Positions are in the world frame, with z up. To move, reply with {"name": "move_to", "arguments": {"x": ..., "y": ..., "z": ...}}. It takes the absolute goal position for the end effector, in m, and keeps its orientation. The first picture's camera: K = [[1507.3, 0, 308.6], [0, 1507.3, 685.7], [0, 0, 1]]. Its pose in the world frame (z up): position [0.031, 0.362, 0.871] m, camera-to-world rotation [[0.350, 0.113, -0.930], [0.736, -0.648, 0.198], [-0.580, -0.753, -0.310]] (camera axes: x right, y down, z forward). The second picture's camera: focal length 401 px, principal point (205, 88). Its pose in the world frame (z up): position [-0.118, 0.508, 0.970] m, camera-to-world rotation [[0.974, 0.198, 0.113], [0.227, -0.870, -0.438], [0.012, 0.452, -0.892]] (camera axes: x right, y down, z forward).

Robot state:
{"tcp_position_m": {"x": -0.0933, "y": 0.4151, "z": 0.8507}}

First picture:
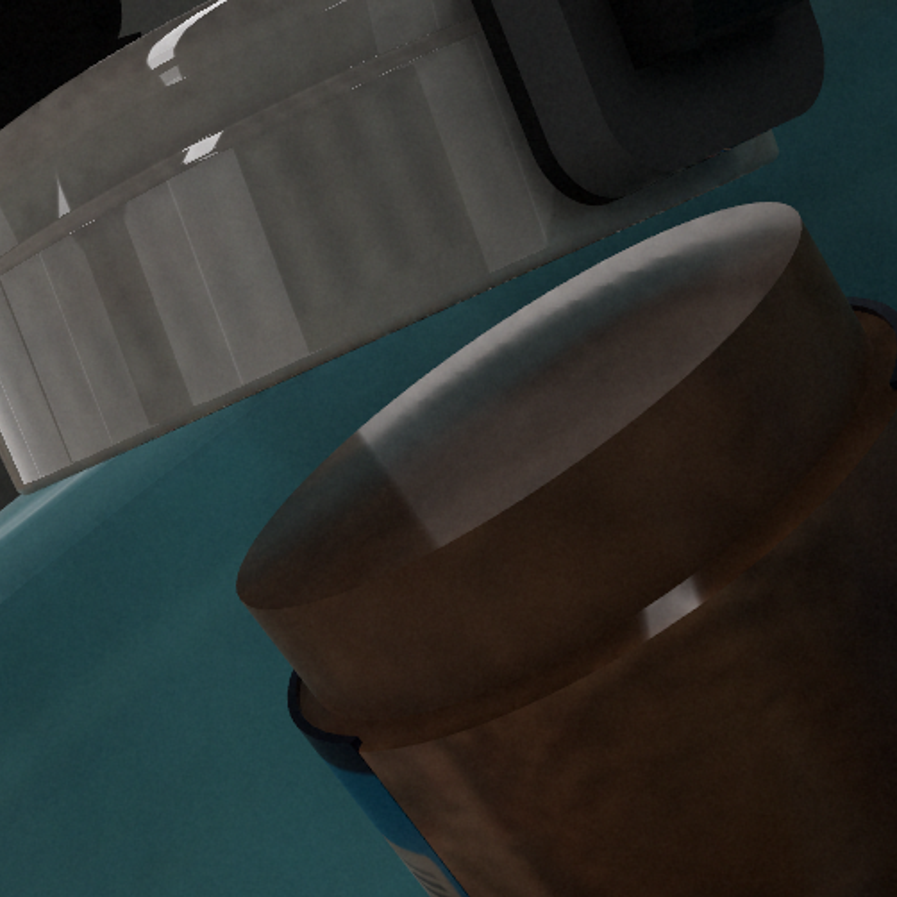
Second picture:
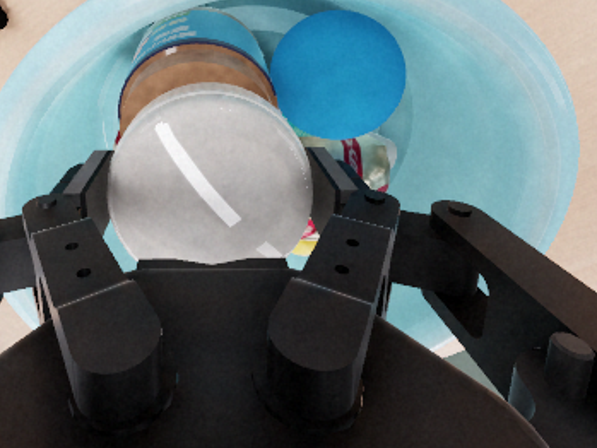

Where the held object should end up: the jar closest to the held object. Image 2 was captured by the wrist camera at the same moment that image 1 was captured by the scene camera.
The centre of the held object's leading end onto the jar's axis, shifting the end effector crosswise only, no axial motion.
{"name": "move_to", "arguments": {"x": -0.0994, "y": 0.4230, "z": 0.8507}}

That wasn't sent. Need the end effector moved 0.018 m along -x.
{"name": "move_to", "arguments": {"x": -0.1113, "y": 0.4151, "z": 0.8507}}
